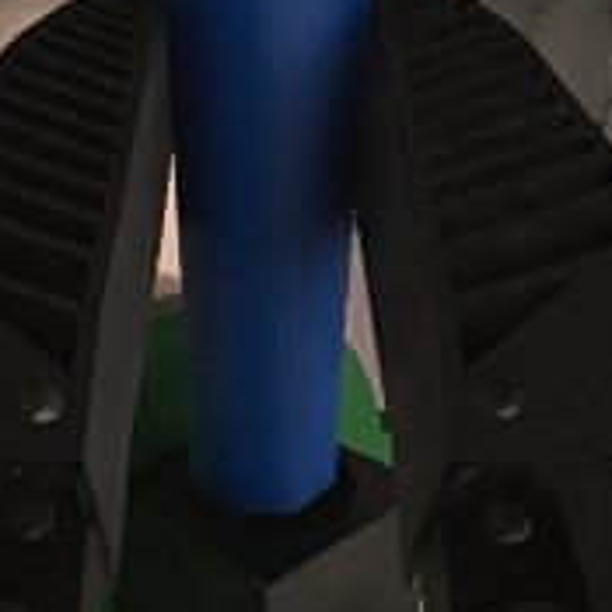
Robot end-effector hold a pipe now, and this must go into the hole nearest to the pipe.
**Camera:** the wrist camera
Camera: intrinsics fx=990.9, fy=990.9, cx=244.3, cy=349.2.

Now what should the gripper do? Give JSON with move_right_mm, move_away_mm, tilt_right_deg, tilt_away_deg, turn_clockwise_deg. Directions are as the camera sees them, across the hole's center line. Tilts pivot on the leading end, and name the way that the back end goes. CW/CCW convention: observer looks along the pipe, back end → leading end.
{"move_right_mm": 0.5, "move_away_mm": 2.6, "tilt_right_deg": 0, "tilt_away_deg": 15, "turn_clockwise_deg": 0}
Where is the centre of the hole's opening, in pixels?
(266, 483)
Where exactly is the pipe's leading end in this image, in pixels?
(263, 465)
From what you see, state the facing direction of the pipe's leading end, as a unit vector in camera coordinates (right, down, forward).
[0.01, 0.77, 0.63]
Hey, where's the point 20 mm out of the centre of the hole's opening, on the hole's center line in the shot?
(267, 373)
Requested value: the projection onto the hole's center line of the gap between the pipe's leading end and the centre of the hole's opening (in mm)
5 mm
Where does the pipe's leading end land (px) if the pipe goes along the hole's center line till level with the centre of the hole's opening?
(263, 492)
